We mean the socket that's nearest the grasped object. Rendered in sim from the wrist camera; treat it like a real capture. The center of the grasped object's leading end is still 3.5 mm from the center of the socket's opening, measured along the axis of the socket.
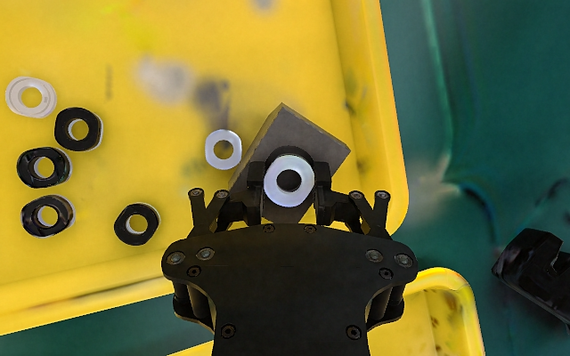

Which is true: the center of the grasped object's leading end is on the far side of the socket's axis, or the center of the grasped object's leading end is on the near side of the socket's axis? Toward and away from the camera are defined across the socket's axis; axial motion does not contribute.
far side
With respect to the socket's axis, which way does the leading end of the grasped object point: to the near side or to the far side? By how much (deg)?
far side, 8.0 degrees
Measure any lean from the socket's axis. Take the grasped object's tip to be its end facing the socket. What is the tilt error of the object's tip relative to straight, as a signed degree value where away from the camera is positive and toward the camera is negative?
+8.0°
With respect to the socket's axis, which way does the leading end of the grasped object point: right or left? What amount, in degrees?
right, 0.6 degrees
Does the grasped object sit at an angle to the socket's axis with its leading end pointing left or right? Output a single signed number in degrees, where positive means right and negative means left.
+0.6
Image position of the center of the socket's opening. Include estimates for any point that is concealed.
[288, 172]
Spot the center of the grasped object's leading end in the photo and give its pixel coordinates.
[288, 177]
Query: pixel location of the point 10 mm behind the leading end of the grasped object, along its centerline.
[289, 182]
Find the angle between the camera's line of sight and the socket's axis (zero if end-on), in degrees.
19.6 degrees
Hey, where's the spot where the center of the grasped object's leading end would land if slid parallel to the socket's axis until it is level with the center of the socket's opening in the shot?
[288, 175]
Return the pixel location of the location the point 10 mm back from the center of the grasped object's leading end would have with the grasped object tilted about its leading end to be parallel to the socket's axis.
[289, 184]
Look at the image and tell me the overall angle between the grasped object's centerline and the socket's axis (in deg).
8.1 degrees
